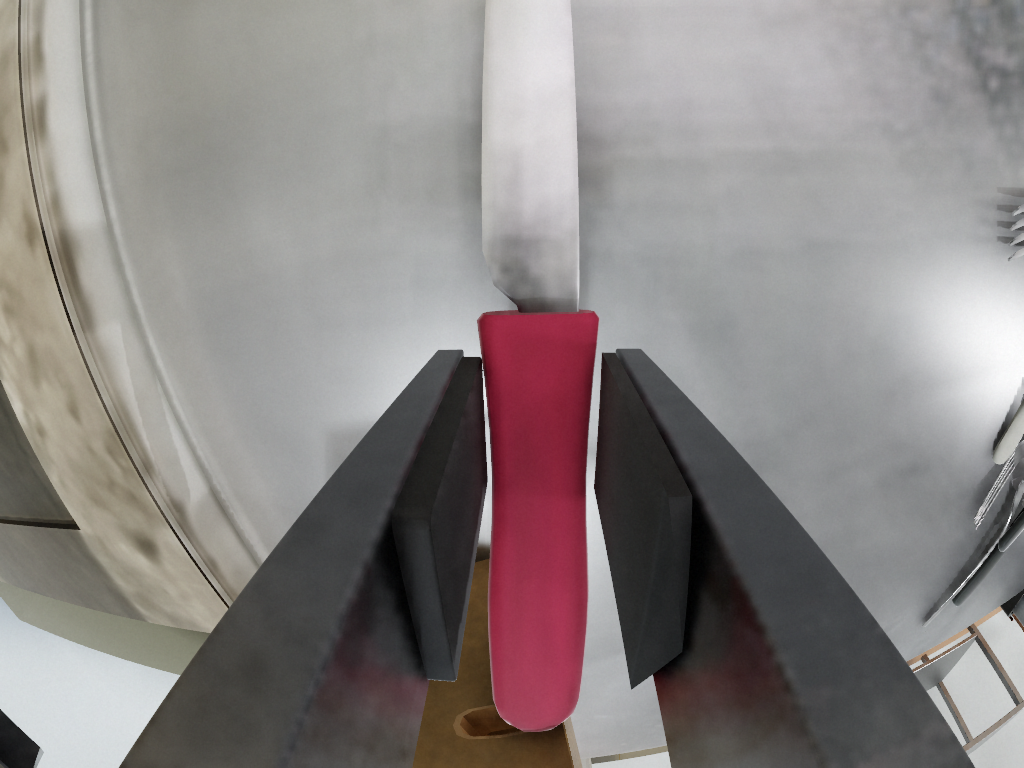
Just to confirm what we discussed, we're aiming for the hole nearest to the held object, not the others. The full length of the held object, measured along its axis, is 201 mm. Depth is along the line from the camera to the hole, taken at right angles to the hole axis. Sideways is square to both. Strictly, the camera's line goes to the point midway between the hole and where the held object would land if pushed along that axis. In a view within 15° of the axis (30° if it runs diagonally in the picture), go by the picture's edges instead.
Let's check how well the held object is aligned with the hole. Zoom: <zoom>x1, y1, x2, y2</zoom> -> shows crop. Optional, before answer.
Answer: <zoom>360, 398, 730, 768</zoom>
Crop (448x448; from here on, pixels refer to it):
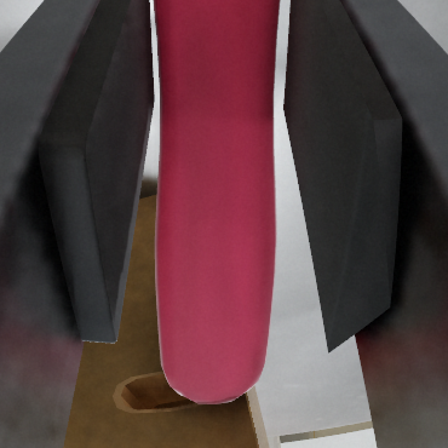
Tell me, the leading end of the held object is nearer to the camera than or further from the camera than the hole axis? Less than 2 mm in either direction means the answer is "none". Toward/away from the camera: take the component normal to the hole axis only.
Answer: nearer
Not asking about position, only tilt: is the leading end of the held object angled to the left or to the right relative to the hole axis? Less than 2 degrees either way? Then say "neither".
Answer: left
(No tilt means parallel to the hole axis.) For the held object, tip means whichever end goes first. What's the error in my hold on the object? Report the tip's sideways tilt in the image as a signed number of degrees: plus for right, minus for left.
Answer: -17°
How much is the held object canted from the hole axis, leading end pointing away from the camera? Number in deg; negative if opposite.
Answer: 0
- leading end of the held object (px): (213, 395)
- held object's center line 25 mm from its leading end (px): (215, 325)
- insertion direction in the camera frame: [0.27, 0.87, 0.41]
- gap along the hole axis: 3.5 mm
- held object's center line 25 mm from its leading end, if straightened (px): (179, 345)
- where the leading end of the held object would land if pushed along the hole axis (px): (216, 401)
